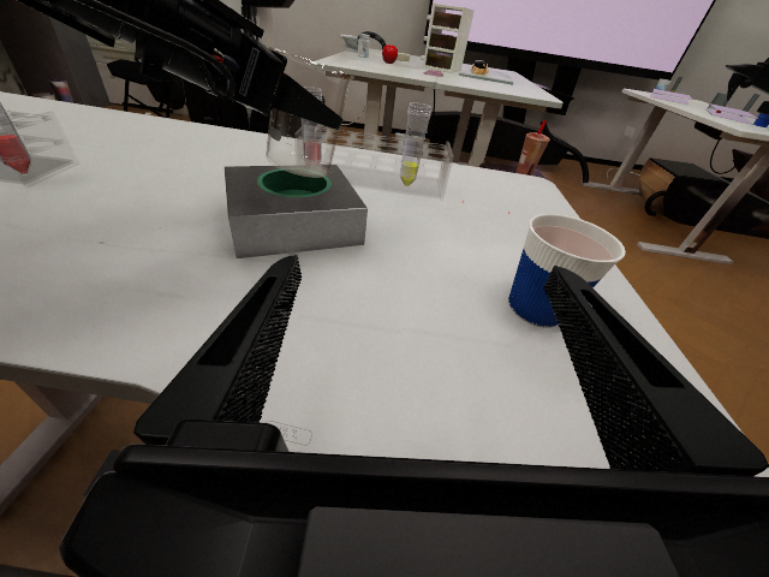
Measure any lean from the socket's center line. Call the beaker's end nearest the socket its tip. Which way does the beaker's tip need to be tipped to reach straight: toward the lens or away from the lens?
Away from the lens, by 4°.
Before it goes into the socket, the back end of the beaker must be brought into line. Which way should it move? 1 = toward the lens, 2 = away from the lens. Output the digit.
1
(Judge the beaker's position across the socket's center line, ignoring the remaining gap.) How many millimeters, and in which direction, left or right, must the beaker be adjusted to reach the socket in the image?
4.4 mm, left
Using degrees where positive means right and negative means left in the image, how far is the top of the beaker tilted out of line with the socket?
12°
